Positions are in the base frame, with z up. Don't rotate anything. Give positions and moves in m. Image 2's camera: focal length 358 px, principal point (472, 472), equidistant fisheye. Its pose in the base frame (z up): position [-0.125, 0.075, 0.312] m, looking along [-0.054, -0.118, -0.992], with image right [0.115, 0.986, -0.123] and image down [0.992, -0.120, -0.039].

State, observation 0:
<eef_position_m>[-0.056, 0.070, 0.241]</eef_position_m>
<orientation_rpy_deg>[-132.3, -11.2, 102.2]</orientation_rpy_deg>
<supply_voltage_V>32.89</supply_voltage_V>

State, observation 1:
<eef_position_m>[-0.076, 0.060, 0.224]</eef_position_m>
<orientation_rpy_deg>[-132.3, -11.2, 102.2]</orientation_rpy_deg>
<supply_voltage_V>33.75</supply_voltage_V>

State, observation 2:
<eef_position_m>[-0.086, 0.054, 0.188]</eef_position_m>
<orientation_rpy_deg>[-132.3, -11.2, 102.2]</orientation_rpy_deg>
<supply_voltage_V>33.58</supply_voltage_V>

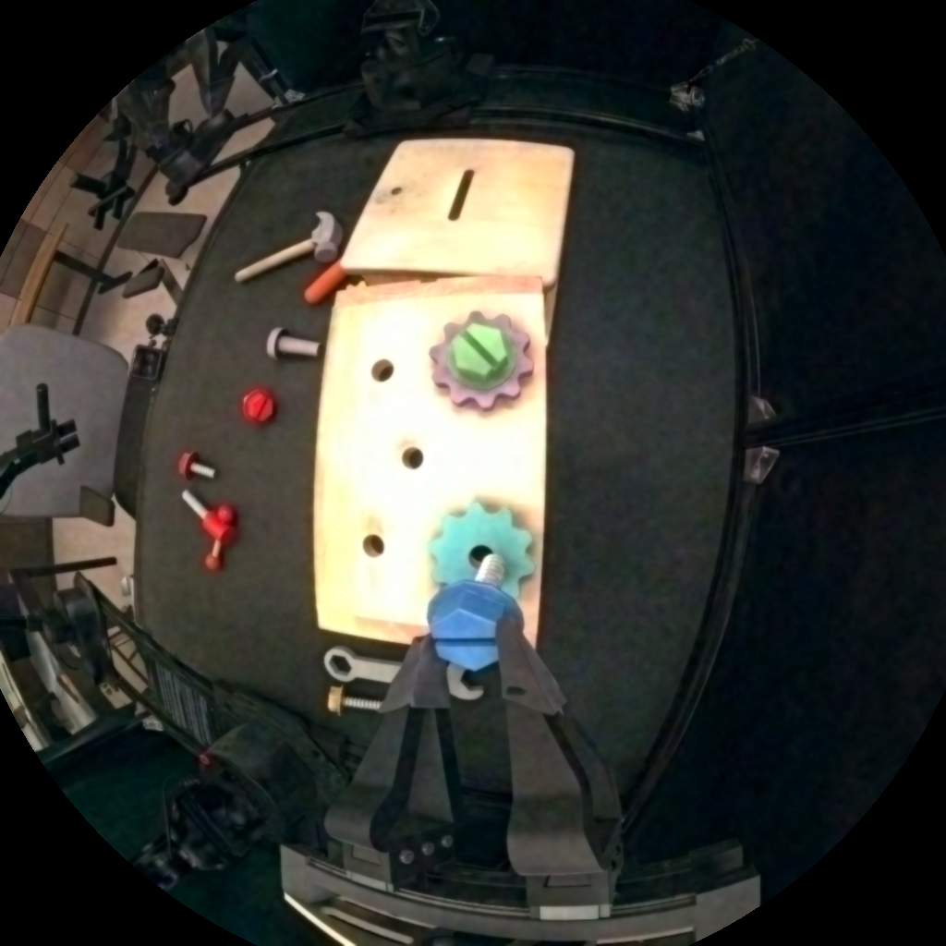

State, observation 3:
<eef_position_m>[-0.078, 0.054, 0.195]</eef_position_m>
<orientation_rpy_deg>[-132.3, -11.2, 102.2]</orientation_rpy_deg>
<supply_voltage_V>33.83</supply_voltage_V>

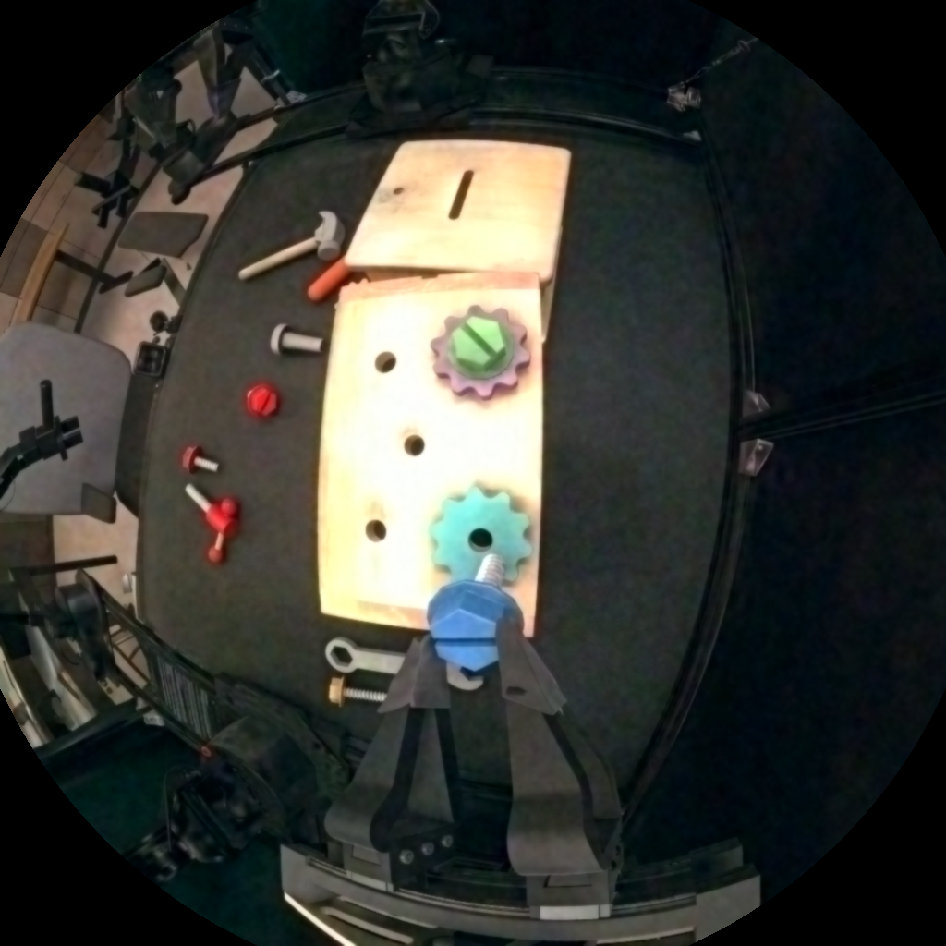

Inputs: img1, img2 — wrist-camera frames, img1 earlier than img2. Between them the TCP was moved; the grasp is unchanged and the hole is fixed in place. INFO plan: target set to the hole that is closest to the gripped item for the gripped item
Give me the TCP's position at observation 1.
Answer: [-0.076, 0.060, 0.224]
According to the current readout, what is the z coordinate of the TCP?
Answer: 0.195
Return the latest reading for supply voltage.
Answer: 33.83 V
